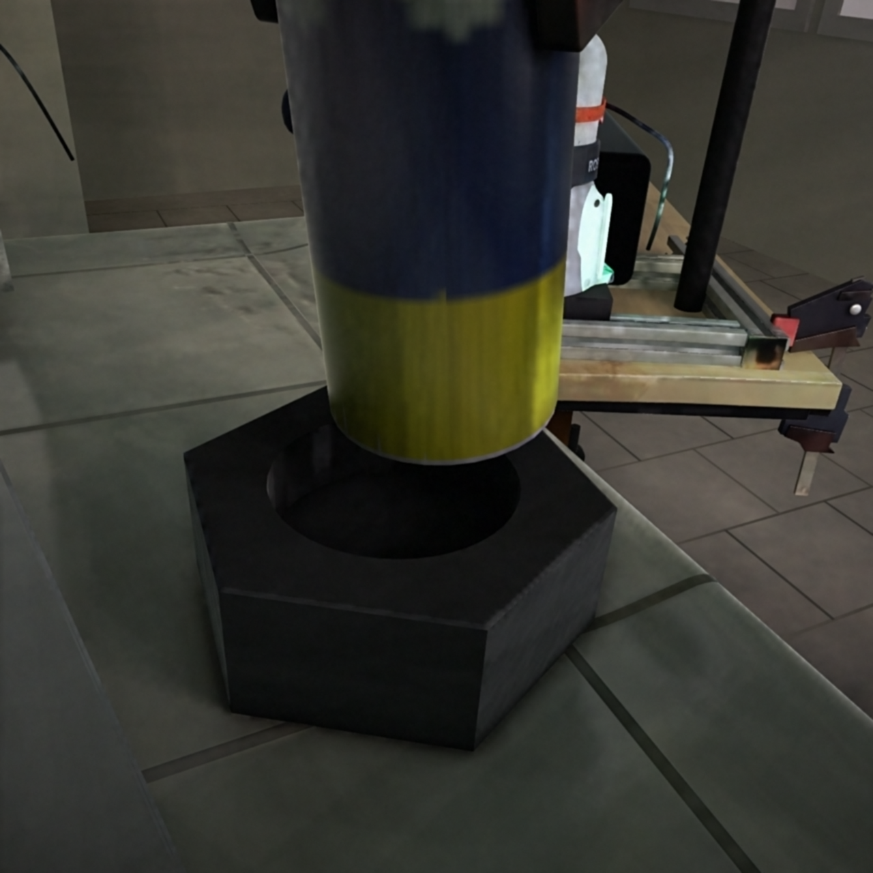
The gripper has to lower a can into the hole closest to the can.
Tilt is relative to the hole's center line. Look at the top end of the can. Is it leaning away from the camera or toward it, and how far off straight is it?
Toward the camera, 5.4 degrees

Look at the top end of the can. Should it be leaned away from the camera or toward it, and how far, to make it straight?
Away from the camera, 5.4 degrees

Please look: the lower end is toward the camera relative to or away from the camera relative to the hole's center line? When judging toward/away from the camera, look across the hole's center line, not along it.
away

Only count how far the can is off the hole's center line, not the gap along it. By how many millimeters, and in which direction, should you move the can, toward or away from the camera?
15.2 mm toward the camera
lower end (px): [443, 396]
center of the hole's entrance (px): [395, 477]
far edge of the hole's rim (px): [400, 415]
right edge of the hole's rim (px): [520, 484]
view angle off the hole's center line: 55.9°
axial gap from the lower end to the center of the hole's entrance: 15.2 mm
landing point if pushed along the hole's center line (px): [439, 447]
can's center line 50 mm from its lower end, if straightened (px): [456, 199]
